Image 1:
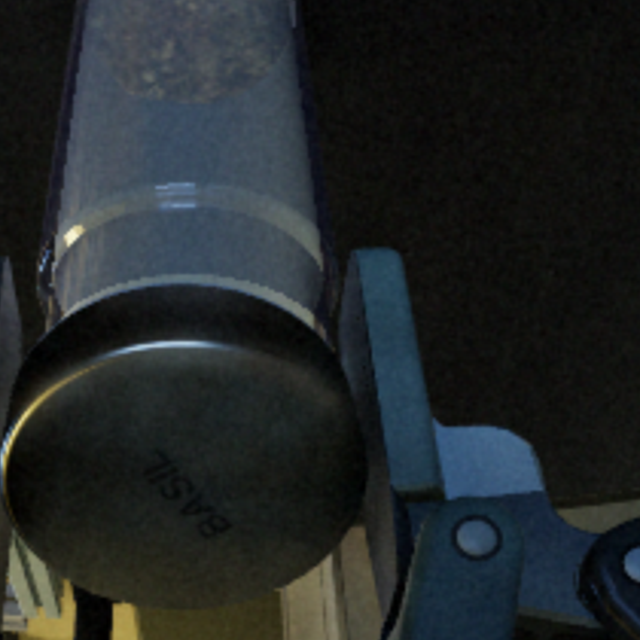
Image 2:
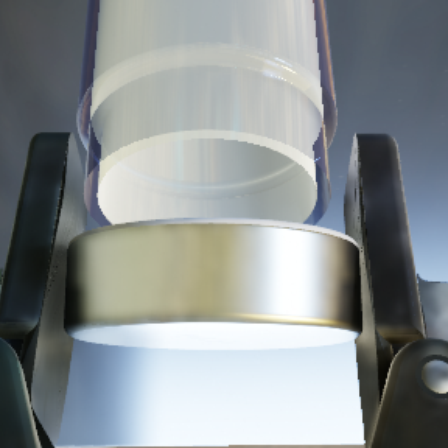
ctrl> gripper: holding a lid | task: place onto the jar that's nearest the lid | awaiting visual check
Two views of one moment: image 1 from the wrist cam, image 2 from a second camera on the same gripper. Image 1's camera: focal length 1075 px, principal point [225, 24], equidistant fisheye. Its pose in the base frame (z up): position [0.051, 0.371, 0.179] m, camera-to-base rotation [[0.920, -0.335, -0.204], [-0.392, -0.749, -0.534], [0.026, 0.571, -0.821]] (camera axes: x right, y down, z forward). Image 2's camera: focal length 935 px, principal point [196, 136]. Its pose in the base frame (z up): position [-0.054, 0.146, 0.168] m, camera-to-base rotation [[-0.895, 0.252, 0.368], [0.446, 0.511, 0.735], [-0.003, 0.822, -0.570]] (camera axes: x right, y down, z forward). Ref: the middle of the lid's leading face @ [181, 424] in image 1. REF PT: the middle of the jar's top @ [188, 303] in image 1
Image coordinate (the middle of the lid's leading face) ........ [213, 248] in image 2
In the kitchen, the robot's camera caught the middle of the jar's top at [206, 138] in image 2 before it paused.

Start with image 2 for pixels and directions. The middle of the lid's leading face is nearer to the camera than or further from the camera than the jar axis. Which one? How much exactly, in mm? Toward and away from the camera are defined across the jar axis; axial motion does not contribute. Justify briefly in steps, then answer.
Image 2: leading end at [213, 248], jar at [206, 138]
Image 1: leading end at [181, 424], jar at [188, 303]
Let g be the gap along the axis, d the offset away from image 2's camera, and s the offset to the right in image 2
s ≈ 0.9 mm
In image 2 it looks 16.9 mm out along the axis: 0.82 g + 0.57 d = 16.9
In image 1 it looks 16.1 mm out along the axis: 0.76 g - 0.65 d - 0.01 s = 16.1
Solving: g = 20.9 mm, d = -0.4 mm
Final answer: 0.4 mm nearer
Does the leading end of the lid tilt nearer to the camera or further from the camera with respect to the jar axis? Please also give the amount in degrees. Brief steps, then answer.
If it were straight, the lid would be seen about 62° from end-on
It's seen about 79° from end-on
Its back end leans 79 - 62 = 17° further from the camera, so its leading end points nearer to the camera
Final answer: 17° nearer
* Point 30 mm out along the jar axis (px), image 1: [188, 482]
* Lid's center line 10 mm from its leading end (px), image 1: [182, 474]
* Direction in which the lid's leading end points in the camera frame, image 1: [-0.05, -0.30, 0.95]
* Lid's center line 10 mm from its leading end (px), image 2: [212, 313]
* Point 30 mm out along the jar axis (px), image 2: [207, 303]
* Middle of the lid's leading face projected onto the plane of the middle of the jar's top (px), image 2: [212, 137]
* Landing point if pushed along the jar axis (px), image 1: [181, 304]
